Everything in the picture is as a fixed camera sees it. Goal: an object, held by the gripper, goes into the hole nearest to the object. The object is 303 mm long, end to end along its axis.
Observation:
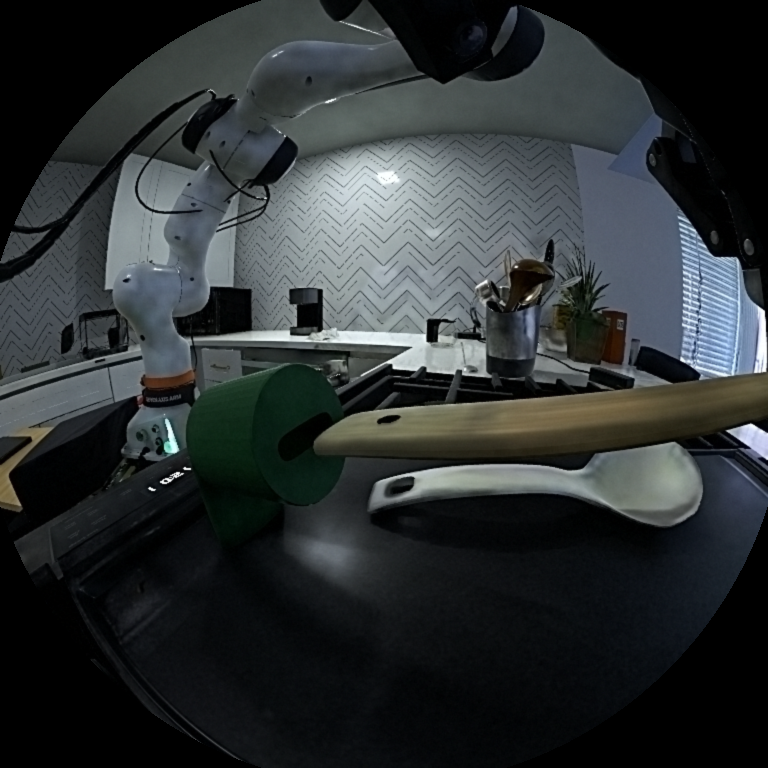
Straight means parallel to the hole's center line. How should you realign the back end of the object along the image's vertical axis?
Tilt it up

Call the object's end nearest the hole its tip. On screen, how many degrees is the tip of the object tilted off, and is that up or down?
2°, up

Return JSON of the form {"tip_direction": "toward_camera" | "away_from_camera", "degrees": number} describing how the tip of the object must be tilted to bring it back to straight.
{"tip_direction": "toward_camera", "degrees": 4}
